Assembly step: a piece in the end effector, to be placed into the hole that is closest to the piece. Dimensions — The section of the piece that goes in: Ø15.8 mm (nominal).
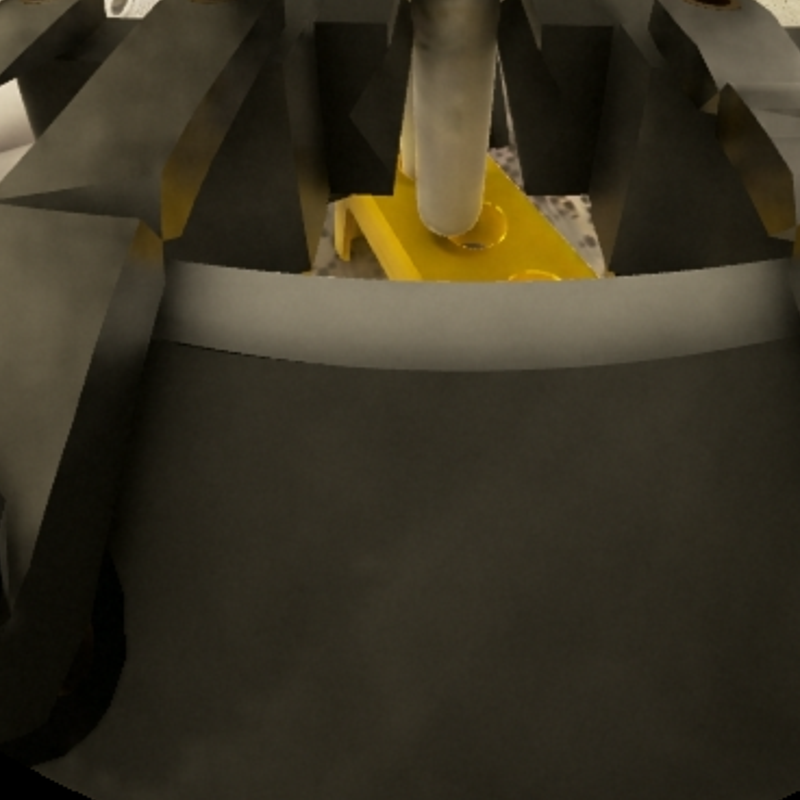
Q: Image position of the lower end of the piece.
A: (449, 219)
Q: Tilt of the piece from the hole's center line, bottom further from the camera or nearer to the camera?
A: further
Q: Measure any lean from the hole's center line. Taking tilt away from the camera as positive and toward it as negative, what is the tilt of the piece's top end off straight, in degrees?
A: -3°
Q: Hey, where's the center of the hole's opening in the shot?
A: (475, 223)
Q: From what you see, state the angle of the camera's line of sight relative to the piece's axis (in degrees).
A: 39°
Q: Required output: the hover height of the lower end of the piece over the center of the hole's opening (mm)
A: 1.3 mm
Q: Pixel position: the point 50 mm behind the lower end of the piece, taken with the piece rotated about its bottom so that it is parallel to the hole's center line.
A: (452, 48)
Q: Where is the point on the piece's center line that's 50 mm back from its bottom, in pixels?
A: (454, 56)
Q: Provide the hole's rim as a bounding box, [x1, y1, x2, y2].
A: [444, 201, 507, 247]
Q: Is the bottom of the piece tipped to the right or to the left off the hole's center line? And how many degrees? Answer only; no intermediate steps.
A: left, 1°
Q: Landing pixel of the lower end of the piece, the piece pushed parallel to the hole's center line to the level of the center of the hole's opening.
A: (449, 222)
